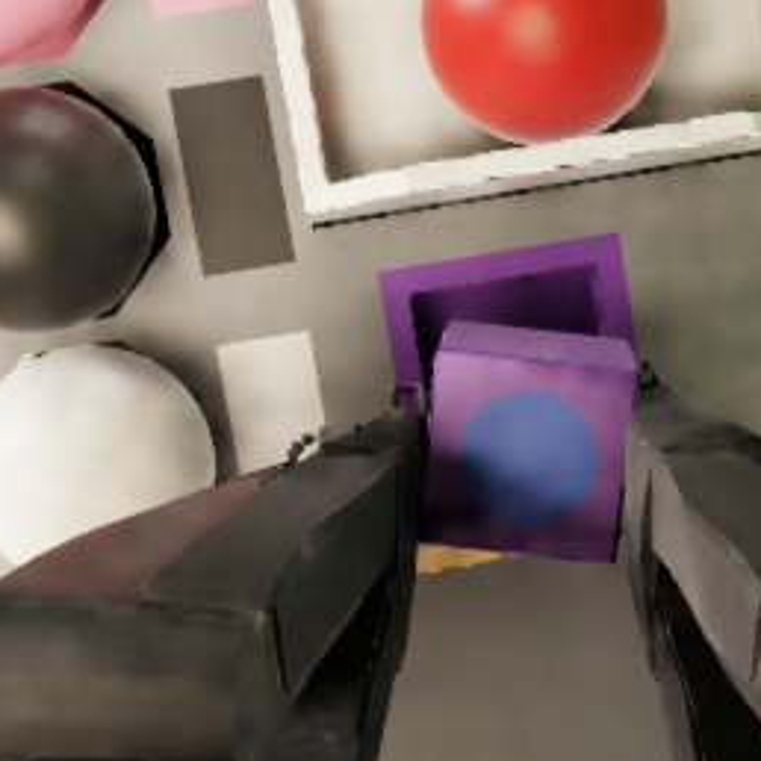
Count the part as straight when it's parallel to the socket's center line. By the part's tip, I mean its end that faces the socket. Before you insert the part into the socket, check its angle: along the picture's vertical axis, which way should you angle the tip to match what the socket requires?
Down

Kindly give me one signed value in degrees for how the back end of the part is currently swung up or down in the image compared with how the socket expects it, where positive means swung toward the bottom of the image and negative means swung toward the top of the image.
+6.6°

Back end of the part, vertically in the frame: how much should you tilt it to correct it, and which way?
6.6°, up

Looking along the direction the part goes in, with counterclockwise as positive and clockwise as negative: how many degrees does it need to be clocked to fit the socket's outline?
14.7°

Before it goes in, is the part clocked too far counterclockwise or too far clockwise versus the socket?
clockwise

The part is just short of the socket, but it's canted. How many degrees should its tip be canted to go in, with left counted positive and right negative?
+6.5°

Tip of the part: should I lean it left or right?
Left.

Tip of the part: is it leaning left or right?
Right.

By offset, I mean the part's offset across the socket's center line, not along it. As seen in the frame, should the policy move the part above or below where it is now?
Above

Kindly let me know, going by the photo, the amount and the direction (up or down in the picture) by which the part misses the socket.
Down, 4.7 mm

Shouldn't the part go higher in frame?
Yes

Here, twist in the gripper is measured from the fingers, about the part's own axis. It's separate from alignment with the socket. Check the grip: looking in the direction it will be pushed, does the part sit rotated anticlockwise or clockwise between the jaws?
It sits rotated clockwise between the jaws.

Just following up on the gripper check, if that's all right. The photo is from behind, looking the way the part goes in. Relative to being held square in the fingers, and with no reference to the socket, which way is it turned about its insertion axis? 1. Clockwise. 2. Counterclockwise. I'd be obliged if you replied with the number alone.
1

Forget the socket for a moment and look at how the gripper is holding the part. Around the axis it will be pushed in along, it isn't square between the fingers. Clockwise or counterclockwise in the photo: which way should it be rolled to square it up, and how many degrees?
counterclockwise, 6.7 degrees
